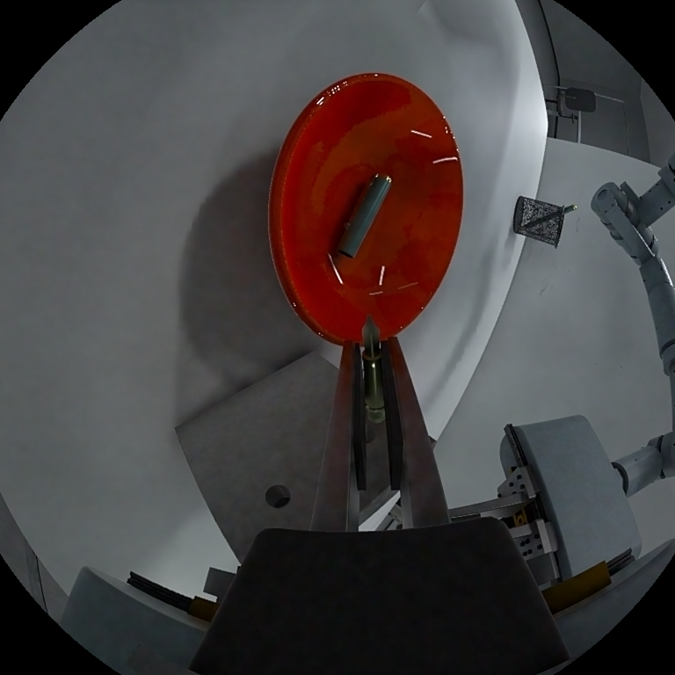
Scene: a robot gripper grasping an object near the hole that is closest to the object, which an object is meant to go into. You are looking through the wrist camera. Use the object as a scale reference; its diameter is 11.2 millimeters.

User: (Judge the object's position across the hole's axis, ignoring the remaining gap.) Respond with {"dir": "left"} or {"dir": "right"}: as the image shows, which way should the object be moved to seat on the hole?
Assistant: {"dir": "left"}
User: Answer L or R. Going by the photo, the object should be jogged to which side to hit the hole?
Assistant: L
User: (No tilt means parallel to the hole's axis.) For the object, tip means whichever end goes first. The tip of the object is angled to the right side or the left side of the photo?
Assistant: It is angled to the right side.
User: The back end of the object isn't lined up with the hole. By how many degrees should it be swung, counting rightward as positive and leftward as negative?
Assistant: +4°
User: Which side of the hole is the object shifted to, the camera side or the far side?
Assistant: The far side, 5.1 mm.
